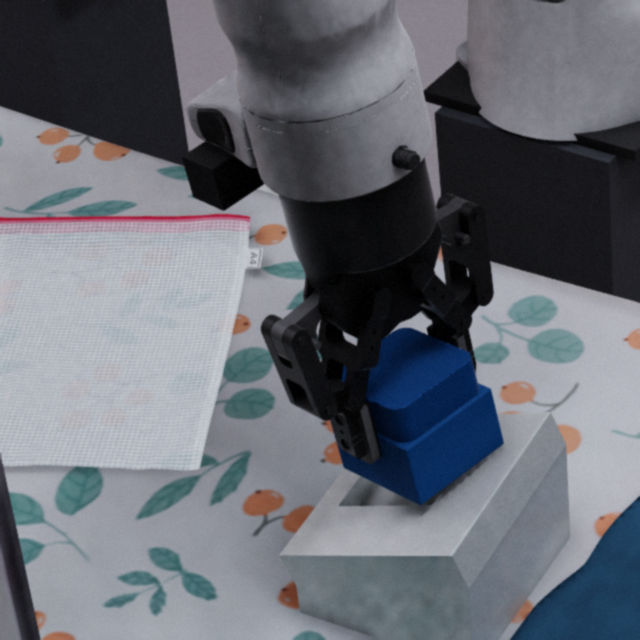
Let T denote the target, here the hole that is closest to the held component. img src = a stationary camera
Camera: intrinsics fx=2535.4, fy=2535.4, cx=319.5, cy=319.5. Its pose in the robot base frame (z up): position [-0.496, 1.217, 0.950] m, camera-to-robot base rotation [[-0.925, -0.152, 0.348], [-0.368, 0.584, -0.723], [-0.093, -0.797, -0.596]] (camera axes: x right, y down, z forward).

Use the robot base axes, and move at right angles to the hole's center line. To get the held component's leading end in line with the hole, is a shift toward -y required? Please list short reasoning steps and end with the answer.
Move to the right ≈ -8.3 mm, along [-0.76, -0.59, 0.29]
Move further from the camera ≈ 11.0 mm, along [0.55, -0.81, -0.21]
y: -8.3 × -0.59 + 11.0 × -0.81 = -4.0 mm
=> Yes
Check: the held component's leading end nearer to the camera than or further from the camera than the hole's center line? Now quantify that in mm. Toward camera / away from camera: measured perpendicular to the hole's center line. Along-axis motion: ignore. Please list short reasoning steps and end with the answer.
Leading end at [423, 456], hole at [412, 467]
Gap along the axis ≈ 9.1 mm
Pushed straight in, it lands at [430, 469]
Its miss has a component of 10.1 px nearer to the camera
Scale that way ≈ 0.92 px/mm
Offset = 10.1 / 0.92 = 11.0 mm
=> 11.0 mm nearer
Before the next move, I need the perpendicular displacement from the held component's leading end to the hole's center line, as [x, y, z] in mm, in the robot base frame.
[12.3, -4.0, -4.7]
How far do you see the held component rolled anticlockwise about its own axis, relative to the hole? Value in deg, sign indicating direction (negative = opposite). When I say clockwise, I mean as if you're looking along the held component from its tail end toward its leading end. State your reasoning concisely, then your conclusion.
Across its leading end, its midline runs from [381, 487] to [465, 425]
Matched to the hole, that would run from [395, 491] to [451, 421]
So it's rolled about 18° clockwise
=> -18
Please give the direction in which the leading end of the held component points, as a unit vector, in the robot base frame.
[-0.16, 0.02, -0.99]
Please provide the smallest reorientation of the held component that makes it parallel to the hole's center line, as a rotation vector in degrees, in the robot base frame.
[-1, 12, 0]
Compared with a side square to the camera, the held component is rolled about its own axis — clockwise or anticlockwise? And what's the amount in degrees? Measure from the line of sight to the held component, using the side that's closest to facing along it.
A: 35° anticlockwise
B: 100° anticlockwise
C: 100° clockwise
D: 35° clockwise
A
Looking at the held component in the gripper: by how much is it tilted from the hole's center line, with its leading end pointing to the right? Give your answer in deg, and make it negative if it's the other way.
-10
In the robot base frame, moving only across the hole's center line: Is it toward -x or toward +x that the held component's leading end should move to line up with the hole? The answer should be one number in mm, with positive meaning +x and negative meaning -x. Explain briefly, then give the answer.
Move to the right ≈ -8.3 mm, along [-0.76, -0.59, 0.29]
Move further from the camera ≈ 11.0 mm, along [0.55, -0.81, -0.21]
x: -8.3 × -0.76 + 11.0 × 0.55 = 12.4 mm
=> 12.4
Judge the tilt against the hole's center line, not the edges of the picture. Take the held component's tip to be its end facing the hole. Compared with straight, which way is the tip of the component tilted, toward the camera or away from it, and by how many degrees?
Away from the camera, 6°
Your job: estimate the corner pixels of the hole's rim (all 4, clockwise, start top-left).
[393, 432], [486, 428], [432, 505], [337, 506]
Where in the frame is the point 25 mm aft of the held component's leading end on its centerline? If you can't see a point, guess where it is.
[413, 419]
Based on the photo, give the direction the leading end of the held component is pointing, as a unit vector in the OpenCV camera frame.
[0.23, 0.82, 0.52]
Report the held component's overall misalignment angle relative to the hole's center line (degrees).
12
